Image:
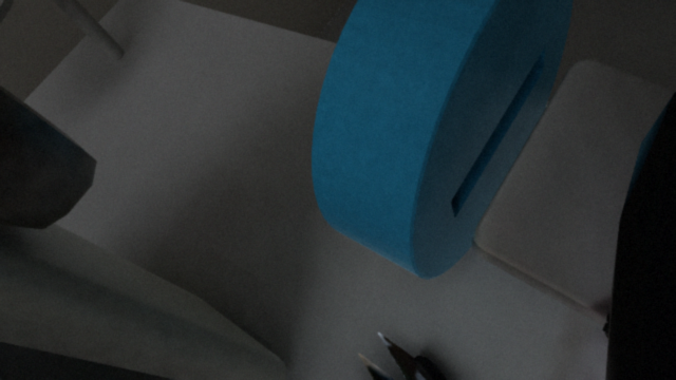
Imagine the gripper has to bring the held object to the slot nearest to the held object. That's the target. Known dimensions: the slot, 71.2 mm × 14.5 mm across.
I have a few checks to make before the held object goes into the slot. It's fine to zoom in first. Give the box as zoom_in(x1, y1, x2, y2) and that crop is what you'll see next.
zoom_in(330, 0, 670, 340)
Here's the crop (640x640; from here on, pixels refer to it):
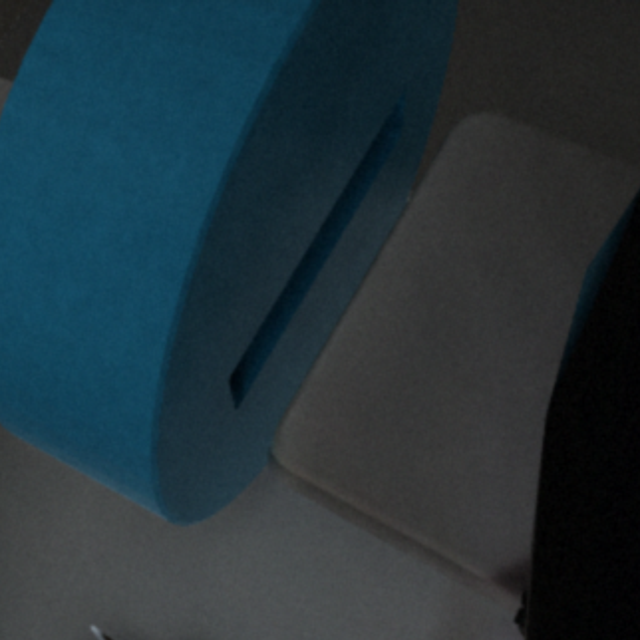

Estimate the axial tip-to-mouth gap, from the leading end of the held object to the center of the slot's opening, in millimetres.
13.7 mm

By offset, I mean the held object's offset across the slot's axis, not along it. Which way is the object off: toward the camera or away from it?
Toward the camera, 20.7 mm.

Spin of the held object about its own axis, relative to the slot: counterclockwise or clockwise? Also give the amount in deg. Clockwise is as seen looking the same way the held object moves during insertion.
counterclockwise, 2.4°

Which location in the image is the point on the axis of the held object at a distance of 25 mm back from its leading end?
(512, 353)

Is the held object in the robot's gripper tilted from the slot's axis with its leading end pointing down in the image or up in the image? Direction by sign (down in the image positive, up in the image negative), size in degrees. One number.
-5.3

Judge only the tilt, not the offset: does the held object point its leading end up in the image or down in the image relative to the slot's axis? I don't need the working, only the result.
up

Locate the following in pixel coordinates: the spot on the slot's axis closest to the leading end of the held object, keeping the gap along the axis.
(392, 270)

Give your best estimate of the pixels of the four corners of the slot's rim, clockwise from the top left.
(406, 85), (401, 134), (235, 411), (228, 379)

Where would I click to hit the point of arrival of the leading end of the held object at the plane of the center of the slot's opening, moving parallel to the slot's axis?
(285, 256)

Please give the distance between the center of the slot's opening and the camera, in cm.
18.1 cm

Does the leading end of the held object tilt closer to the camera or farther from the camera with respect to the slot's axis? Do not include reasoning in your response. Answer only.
closer

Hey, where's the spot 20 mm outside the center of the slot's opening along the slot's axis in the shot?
(426, 282)

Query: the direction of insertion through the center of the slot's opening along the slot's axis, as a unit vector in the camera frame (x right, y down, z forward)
[-0.78, -0.39, 0.49]
